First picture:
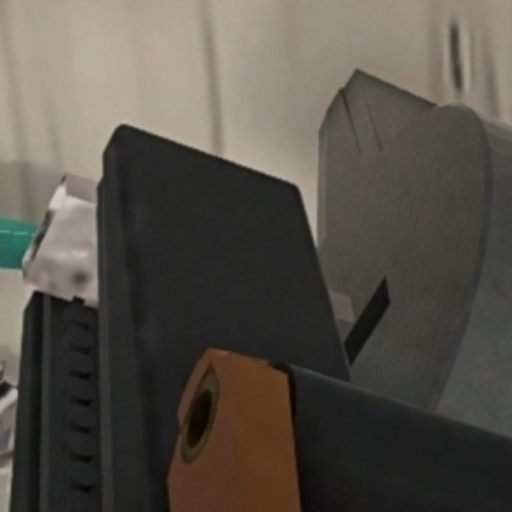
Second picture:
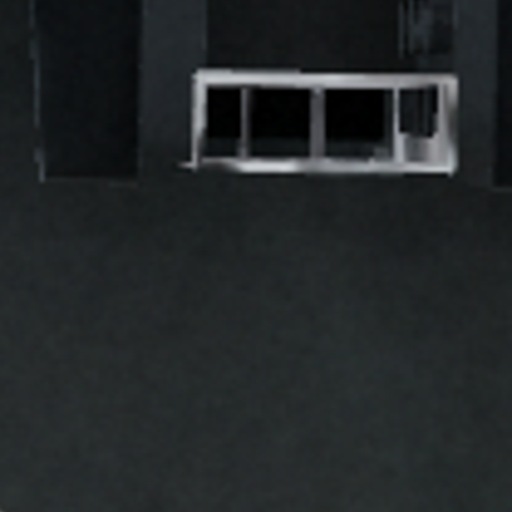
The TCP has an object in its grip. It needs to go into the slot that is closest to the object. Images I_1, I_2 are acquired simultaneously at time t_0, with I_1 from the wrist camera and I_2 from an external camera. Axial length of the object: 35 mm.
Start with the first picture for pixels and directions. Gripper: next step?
Swing the object's back end 4.6 degrees toward the top of the picture and 3.2 degrees to the far side, pivoting on its leading end. Then slide it straight in.
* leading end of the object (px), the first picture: (343, 323)
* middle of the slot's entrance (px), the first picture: (359, 334)
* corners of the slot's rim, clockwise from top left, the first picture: (386, 274), (390, 304), (332, 395), (330, 363)
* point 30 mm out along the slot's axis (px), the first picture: (111, 231)
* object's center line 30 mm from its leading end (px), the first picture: (89, 241)
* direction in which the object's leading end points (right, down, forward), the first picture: [0.91, 0.34, 0.25]
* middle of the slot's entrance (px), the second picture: (288, 122)
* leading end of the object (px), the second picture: (280, 126)
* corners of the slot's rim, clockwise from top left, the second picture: (173, 71), (405, 75), (403, 174), (170, 170)
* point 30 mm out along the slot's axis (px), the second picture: (302, 175)
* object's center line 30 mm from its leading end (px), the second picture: (318, 125)
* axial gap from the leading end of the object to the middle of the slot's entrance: 2 mm
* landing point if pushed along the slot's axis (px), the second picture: (279, 123)
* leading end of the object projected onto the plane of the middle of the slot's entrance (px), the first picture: (361, 330)
